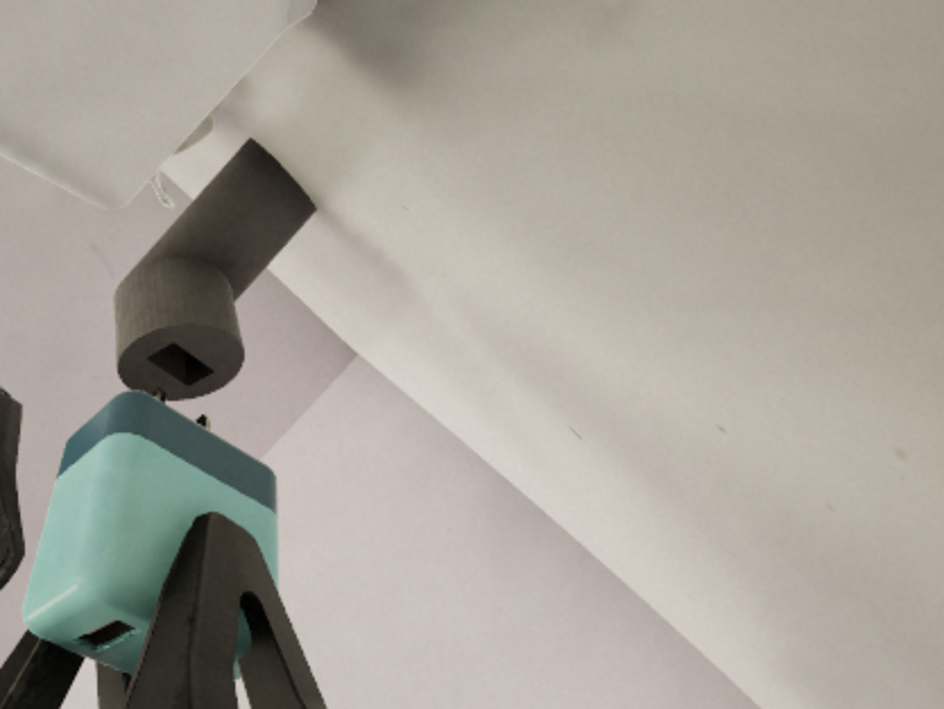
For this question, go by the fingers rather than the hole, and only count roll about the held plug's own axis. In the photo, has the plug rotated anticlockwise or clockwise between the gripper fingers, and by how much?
It has rotated 13° anticlockwise between the fingers.

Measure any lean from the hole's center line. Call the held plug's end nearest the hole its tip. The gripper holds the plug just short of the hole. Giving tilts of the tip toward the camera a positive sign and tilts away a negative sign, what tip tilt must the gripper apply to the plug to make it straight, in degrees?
+13°

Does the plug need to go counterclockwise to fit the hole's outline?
No

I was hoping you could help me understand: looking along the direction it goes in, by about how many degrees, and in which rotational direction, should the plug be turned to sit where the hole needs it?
14° clockwise

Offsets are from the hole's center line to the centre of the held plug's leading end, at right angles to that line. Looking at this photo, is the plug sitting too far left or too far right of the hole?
It's sitting too far left.

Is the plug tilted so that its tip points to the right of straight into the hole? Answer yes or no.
yes

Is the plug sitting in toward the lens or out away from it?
out
